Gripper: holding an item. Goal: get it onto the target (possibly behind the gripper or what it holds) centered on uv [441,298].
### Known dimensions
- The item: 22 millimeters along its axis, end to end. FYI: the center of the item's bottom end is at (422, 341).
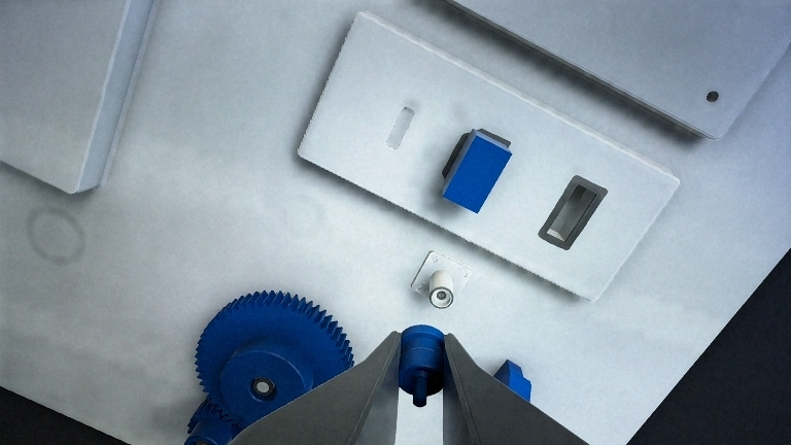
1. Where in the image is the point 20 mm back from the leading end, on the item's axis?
(419, 397)
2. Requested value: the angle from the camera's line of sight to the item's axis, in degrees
46°
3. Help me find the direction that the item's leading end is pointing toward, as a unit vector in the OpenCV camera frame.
[0.08, -0.54, 0.84]
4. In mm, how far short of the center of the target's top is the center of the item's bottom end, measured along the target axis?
24 mm
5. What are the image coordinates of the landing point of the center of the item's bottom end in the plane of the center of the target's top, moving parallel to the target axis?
(424, 304)
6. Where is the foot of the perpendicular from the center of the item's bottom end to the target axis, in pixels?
(441, 334)
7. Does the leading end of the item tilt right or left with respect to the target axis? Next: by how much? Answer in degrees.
0°
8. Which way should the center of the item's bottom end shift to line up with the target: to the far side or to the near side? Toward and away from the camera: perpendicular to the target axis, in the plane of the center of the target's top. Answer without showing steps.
near side
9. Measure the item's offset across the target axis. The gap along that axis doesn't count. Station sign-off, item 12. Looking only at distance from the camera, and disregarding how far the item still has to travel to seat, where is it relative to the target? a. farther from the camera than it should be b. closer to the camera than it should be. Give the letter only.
a
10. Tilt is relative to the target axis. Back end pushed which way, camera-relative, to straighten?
Toward the camera.
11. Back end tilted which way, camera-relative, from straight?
Away from the camera.
